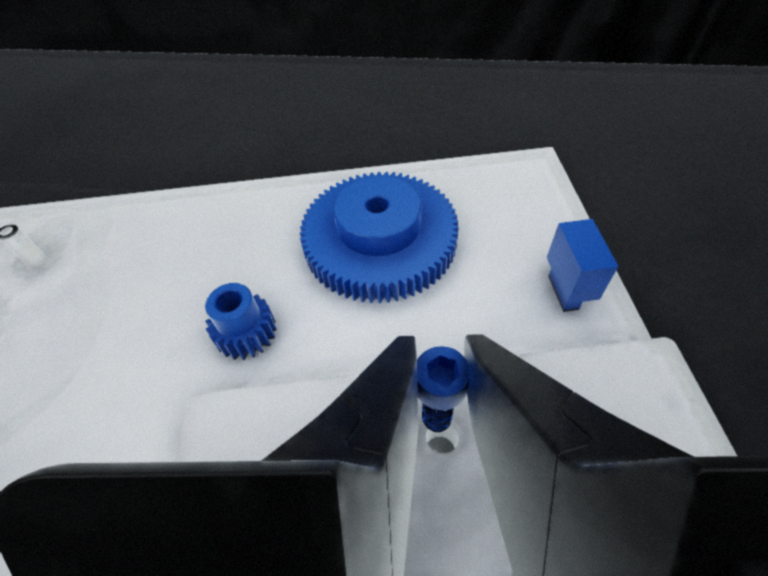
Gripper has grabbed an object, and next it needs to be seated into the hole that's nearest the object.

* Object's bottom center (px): [436, 417]
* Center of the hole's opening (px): [442, 436]
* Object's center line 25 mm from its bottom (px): [441, 375]
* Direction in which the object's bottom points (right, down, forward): [0.05, 0.60, 0.80]
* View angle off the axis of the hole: 19°

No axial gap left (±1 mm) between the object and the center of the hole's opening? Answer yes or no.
No
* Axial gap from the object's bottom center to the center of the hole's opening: 8 mm
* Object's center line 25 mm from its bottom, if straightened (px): [441, 376]
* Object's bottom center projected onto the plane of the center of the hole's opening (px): [435, 428]

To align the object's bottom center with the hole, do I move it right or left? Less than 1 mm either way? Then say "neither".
Right

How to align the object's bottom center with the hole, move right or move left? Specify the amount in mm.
Right, 2 mm

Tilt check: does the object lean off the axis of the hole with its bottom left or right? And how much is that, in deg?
0°

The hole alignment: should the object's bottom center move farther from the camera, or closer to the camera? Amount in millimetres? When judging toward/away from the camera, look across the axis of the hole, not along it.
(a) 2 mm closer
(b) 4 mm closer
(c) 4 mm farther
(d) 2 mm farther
a

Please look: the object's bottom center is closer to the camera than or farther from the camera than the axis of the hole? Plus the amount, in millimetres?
Farther, 2 mm
